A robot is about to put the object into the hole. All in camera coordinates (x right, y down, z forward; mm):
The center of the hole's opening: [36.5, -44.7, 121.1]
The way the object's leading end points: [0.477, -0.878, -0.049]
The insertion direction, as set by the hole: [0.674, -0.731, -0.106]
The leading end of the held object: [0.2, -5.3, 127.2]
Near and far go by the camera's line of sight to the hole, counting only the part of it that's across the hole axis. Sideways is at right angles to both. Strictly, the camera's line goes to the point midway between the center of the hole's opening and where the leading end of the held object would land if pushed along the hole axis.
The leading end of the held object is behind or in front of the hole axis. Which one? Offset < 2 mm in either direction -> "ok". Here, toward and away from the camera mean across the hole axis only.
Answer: ok
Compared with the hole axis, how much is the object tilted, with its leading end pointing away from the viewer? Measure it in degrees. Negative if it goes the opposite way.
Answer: 4
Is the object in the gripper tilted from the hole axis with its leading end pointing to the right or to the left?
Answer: left
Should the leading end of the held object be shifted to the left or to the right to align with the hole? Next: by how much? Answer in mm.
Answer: 0 mm
